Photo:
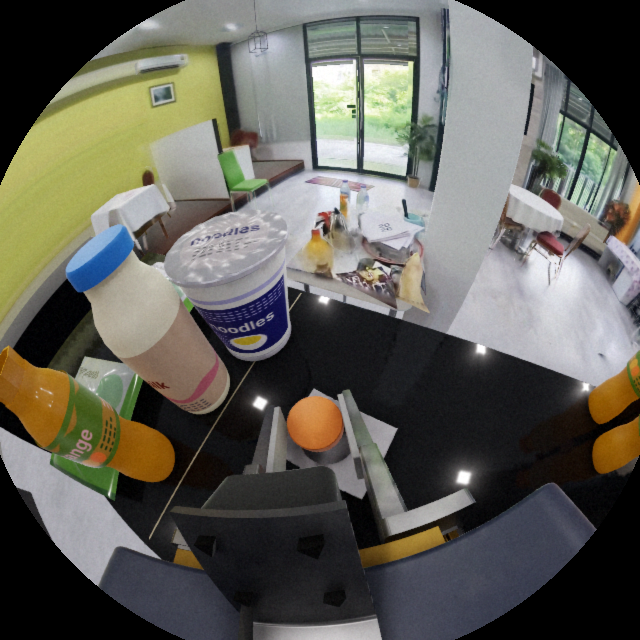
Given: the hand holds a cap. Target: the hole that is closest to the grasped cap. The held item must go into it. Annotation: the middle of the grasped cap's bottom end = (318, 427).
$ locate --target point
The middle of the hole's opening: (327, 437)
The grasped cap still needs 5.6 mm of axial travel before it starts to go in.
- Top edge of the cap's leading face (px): (317, 402)
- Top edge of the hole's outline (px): (327, 411)
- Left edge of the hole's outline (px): (299, 437)
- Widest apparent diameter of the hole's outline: 56 px
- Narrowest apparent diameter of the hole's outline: 53 px
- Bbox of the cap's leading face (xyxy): [292, 402, 343, 452]
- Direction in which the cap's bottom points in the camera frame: [0.11, 0.57, 0.82]
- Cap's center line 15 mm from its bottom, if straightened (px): (316, 420)
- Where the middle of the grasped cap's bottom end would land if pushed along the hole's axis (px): (318, 429)

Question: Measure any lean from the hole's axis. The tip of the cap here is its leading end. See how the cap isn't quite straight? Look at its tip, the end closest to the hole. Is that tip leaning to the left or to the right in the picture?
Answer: Right

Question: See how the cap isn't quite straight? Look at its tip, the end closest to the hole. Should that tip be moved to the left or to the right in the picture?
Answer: Left

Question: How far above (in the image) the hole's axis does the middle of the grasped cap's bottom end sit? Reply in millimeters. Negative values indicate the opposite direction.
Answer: +5.6

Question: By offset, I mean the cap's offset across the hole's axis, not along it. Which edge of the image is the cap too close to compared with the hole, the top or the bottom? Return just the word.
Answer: top

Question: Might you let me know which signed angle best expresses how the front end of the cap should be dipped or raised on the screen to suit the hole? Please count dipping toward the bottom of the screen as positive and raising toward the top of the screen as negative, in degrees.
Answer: +5°

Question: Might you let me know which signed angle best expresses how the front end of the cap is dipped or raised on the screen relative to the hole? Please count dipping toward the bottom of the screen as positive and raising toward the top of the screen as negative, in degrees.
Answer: -5°

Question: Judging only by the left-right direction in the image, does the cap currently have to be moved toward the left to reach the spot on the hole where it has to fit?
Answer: No

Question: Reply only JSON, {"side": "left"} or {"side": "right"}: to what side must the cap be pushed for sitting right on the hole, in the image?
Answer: {"side": "right"}
